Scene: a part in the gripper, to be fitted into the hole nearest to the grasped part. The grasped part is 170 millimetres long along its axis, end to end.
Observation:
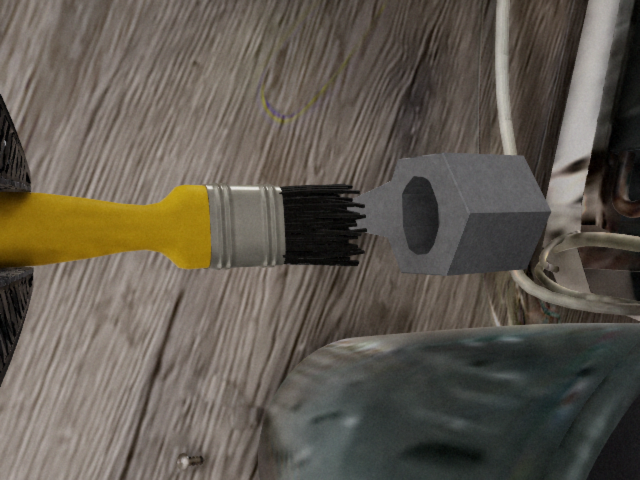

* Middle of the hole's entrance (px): (420, 215)
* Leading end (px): (353, 224)
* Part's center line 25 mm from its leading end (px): (293, 225)
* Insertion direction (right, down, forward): [0.84, -0.04, 0.53]
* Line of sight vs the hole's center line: 50 deg
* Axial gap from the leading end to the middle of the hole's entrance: 30.2 mm
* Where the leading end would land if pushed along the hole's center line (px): (419, 222)
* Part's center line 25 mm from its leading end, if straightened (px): (291, 226)

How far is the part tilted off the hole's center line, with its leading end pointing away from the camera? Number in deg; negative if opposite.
2

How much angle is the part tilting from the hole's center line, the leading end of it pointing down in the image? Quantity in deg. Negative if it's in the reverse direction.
1
